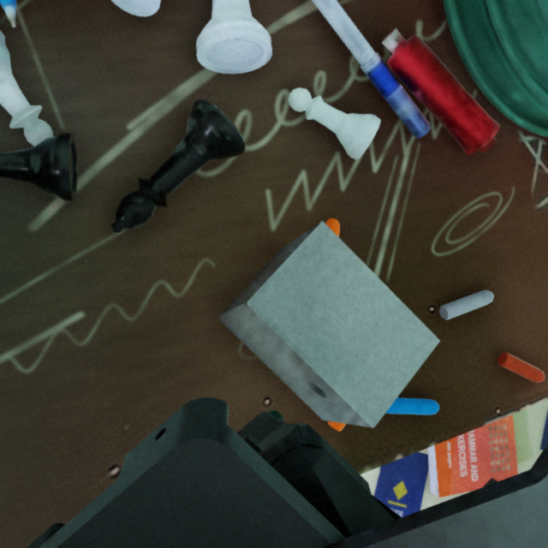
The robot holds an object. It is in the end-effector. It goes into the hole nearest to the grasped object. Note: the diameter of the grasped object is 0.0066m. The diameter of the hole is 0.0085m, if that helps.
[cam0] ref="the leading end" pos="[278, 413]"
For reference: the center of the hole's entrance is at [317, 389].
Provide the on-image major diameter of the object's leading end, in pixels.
18
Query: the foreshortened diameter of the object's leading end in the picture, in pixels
4
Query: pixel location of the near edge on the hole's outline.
[319, 387]
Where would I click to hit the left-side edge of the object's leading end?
[271, 408]
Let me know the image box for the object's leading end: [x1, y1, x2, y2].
[271, 407, 285, 419]
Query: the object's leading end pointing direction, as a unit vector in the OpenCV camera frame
[0.61, -0.69, 0.38]
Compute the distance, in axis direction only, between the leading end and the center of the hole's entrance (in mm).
15.7
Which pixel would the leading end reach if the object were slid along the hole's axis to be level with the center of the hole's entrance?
[308, 378]
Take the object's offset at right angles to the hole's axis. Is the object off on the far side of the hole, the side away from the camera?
No
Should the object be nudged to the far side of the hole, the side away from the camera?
Yes
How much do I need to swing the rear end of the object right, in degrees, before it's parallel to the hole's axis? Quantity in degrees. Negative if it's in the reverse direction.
-2
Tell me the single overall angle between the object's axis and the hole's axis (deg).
4
